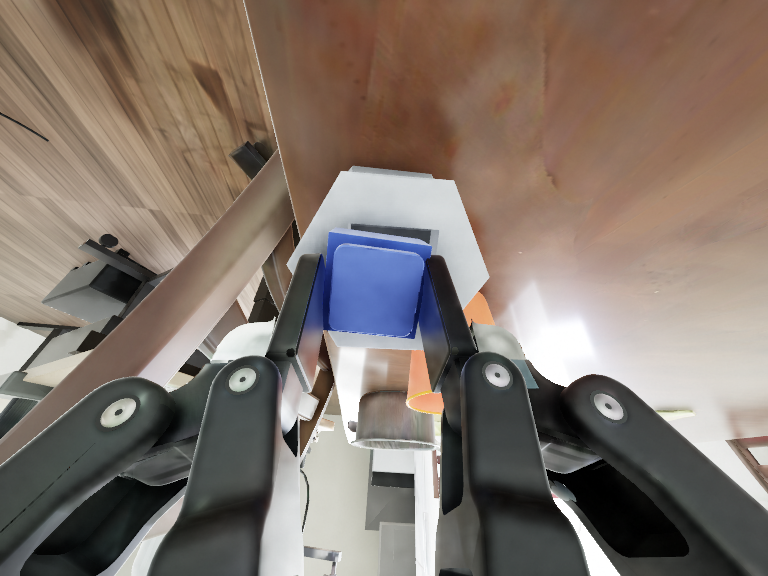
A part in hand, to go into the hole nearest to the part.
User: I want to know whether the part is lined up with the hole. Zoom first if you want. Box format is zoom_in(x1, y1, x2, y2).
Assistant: zoom_in(240, 130, 480, 370)
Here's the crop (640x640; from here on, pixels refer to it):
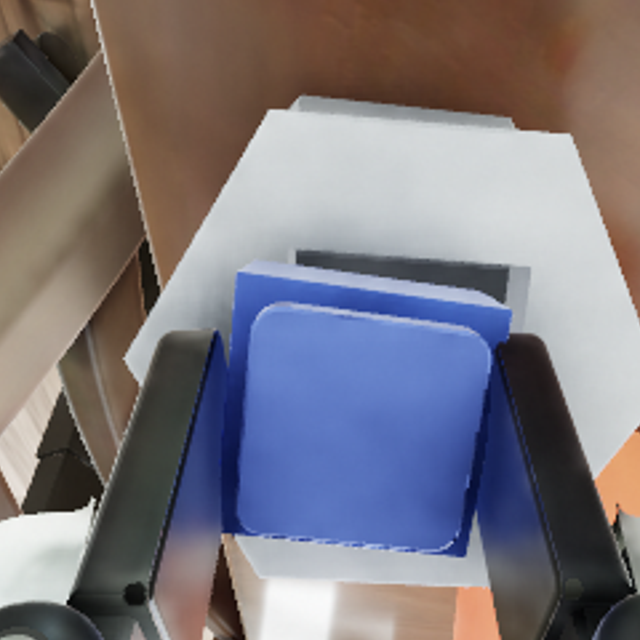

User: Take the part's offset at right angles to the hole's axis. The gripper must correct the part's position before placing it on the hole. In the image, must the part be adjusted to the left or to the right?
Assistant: To the right

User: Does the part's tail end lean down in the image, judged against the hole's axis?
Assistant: No

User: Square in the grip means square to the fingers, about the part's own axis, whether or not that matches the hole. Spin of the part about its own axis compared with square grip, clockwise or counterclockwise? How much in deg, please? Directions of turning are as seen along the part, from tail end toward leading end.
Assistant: Clockwise, 6°

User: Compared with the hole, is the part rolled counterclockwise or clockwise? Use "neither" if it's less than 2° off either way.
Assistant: Clockwise

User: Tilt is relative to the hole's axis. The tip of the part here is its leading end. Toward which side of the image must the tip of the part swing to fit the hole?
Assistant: Right

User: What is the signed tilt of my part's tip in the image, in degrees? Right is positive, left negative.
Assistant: -2°
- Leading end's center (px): (354, 386)
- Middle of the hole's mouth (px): (401, 377)
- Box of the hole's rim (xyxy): [280, 248, 532, 491]
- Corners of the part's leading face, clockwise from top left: (254, 259), (481, 291), (444, 500), (234, 477)
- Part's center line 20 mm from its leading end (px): (359, 426)
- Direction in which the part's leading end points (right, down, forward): [-0.07, -0.28, 0.96]
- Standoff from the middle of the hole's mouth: 2.8 mm
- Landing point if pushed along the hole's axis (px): (354, 381)
